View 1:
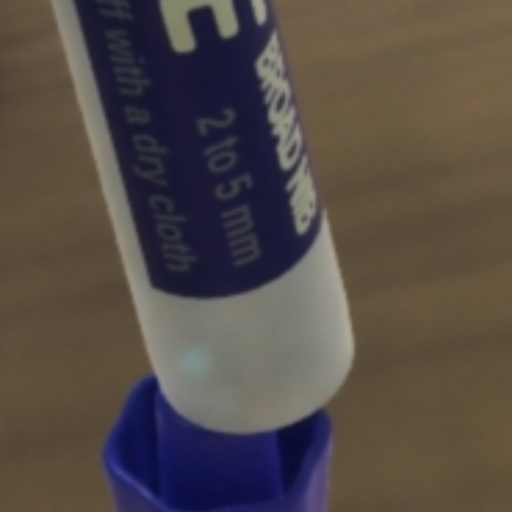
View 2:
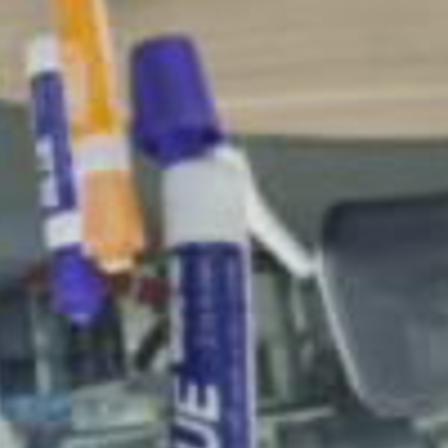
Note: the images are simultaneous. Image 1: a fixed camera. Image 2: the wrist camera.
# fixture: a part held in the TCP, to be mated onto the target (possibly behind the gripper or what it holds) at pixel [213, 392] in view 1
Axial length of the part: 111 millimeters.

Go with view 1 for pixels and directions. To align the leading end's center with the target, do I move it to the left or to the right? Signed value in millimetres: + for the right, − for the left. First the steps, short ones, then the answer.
Leading end at [255, 360], target at [213, 392]
Gap along the axis ≈ 2.2 mm
Pushed straight on, it lands at [257, 377]
Its miss has a component of 44.9 px to the right
Scale that way ≈ 11.74 px/mm
Offset = 44.9 / 11.74 = 3.8 mm
=> -3.8

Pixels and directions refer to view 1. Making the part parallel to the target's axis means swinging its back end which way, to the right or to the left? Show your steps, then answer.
Leading end at [255, 360]
30 mm back along its center line: [193, 119]
If it were straight, that would be at [238, 110]
The difference has a component of 45.2 px to the left
At about 12.18 px/mm, that's 45.2 / 12.18 = 3.7 mm
Its back end leans asin(3.7 / 30) = 7° that way, so its leading end points to the right
=> right

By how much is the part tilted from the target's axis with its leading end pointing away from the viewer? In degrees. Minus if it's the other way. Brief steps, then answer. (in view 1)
Leading end at [255, 360]
30 mm back along its center line: [193, 119]
If it were straight, that would be at [238, 110]
The difference has a component of 4.0 px toward the viewer
At about 8.5 px/mm, that's 4.0 / 8.5 = 0.5 mm
Its back end leans asin(0.5 / 30) = 1° that way, so its leading end points away from the viewer
=> 1

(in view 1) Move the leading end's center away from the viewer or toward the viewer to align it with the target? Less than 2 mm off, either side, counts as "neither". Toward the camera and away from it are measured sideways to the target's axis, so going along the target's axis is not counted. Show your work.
View 1: leading end at [255, 360], target at [213, 392]
View 2: leading end at [203, 173], target at [183, 167]
Let g be the gap along the axis, d the offset away from view 1's camera, and s the offset to the right in view 1
s ≈ 3.8 mm
In view 1 it looks 2.5 mm out along the axis: 0.69 g + 0.73 d = 2.5
In view 2 it looks 2.1 mm out along the axis: 0.94 g - 0.34 d + 0.12 s = 2.1
Solving: g = 2.2 mm, d = 1.3 mm
=> neither
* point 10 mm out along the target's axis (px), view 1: [206, 311]
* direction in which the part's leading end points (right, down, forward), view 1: [0.18, 0.68, 0.71]
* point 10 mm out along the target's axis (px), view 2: [190, 211]
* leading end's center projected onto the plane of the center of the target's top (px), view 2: [201, 164]
